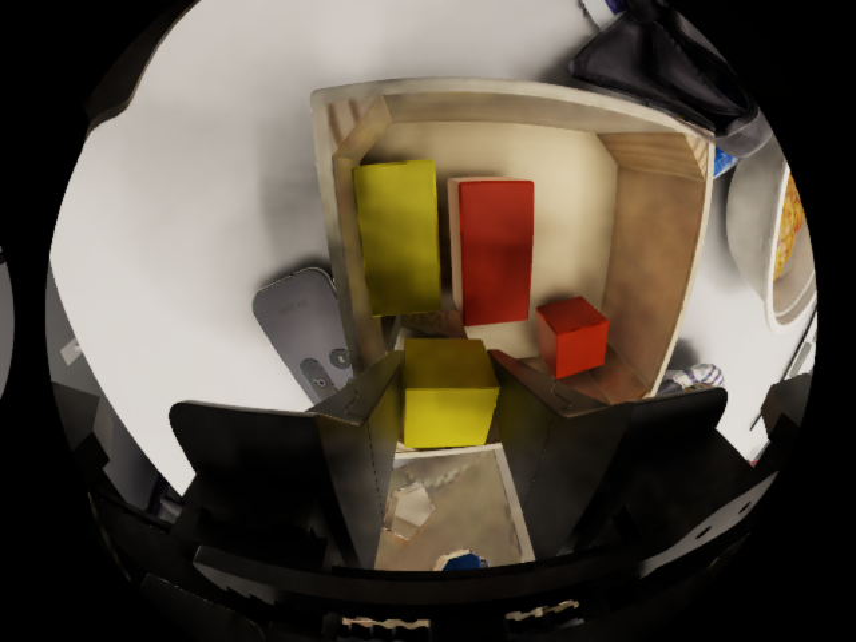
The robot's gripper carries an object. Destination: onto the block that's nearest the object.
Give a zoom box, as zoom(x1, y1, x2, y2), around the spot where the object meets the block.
zoom(350, 290, 520, 460)
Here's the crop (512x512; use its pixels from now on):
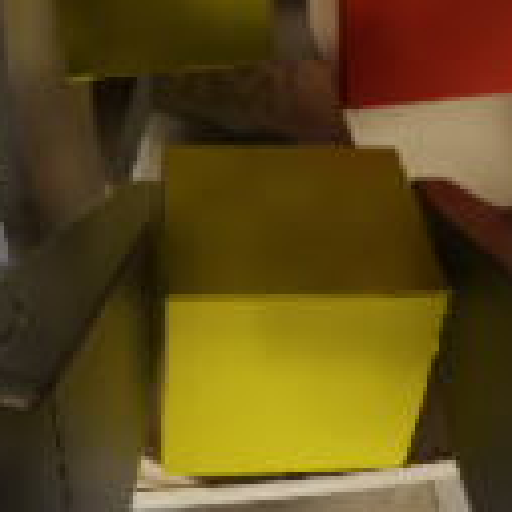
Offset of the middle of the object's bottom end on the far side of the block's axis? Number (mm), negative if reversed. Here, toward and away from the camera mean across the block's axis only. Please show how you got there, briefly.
Leading end at (271,237), block at (228,216)
Gap along the axis ≈ 11.0 mm
Pushed straight on, it lands at (263,189)
Its miss has a component of 22.1 px toward the camera
Scale that way ≈ 5.77 px/mm
Offset = 22.1 / 5.77 = 3.8 mm
So: -3.8
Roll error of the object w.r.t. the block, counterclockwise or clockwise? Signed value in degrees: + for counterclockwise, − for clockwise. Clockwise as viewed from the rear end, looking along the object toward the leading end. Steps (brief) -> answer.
Across its leading end, its midline runs from (159,237) to (379,236)
Matched to the block, that would run from (162,217) to (373,255)
So it's rolled about 13° counterclockwise
So: 13
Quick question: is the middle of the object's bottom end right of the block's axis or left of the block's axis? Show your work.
Leading end at (271,237), block at (228,216)
Gap along the axis ≈ 11.0 mm
Pushed straight on, it lands at (263,189)
Its miss has a component of 37.6 px right
Scale that way ≈ 7.13 px/mm
Offset = 37.6 / 7.13 = 5.3 mm
So: right
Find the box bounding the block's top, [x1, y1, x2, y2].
[104, 107, 361, 308]
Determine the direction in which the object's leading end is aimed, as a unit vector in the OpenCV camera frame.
[-0.08, -0.50, 0.86]
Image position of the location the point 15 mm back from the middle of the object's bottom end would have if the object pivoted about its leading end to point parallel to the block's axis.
(284,315)
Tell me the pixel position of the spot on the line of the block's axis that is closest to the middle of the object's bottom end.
(234,265)
